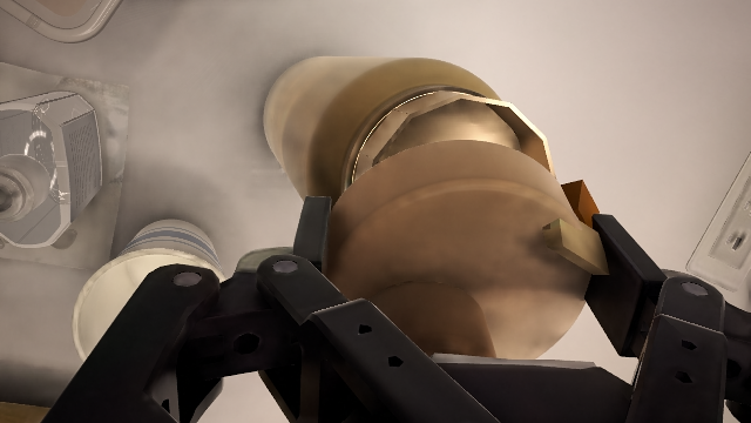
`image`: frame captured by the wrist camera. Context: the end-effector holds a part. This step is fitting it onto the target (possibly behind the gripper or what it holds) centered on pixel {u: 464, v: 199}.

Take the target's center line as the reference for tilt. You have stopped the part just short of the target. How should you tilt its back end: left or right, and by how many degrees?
Right, 10°

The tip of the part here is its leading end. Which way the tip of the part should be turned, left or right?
It should be turned to the left.

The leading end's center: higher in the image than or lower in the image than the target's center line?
lower

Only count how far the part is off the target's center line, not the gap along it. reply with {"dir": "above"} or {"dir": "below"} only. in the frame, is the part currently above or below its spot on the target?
{"dir": "below"}

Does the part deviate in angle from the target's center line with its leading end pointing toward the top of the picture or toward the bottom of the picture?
up

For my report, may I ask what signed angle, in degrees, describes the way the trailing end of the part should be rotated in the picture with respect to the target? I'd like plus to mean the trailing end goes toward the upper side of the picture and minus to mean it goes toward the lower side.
+19°

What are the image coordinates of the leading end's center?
(446, 251)

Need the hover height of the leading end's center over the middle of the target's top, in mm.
13.9

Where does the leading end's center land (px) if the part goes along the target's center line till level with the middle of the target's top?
(429, 237)
